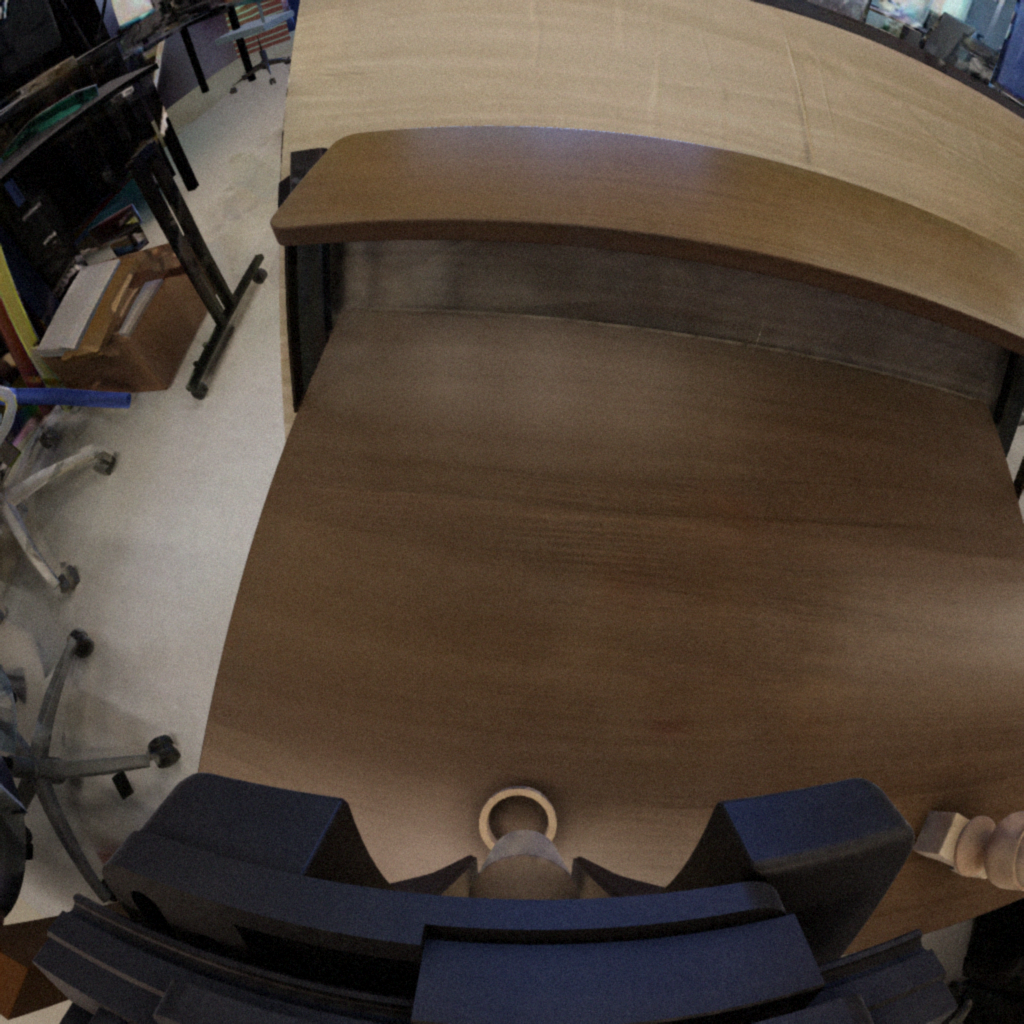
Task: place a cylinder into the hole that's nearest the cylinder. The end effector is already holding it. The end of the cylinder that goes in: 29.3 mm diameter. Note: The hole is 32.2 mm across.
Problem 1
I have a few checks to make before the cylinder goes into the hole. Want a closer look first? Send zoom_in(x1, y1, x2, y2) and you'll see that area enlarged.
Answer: zoom_in(380, 690, 640, 950)
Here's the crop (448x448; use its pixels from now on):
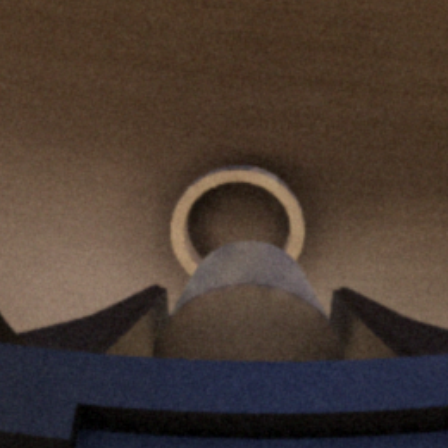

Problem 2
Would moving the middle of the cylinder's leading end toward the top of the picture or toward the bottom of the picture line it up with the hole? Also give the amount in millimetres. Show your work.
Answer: Leading end at (248, 296), hole at (237, 232)
Gap along the axis ≈ 57.1 mm
Pushed straight in, it lands at (251, 255)
Its miss has a component of 23.3 px toward the bottom of the picture
Scale that way ≈ 3.06 px/mm
Offset = 23.3 / 3.06 = 7.6 mm
Answer: 7.6 mm up

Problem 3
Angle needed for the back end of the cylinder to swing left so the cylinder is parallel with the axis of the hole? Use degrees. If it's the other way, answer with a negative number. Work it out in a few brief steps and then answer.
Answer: Leading end at (248, 296)
50 mm back along its center line: (249, 331)
If it were straight, that would be at (244, 352)
The difference has a component of 4.1 px right
At about 5.3 px/mm, that's 4.1 / 5.3 = 0.8 mm
Its back end leans asin(0.8 / 50) = 1° that way, so its leading end points left
Answer: 1

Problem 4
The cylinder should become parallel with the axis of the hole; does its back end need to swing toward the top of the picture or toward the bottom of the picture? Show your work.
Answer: Leading end at (248, 296)
50 mm back along its center line: (249, 331)
If it were straight, that would be at (244, 352)
The difference has a component of 20.7 px toward the top of the picture
At about 4.66 px/mm, that's 20.7 / 4.66 = 4.4 mm
Its back end leans asin(4.4 / 50) = 5° that way, so its leading end points toward the bottom of the picture
Answer: Down
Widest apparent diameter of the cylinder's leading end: 121 px
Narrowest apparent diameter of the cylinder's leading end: 110 px
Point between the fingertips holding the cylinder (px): (242, 305)
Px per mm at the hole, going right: 3.3
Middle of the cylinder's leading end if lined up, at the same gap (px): (231, 267)
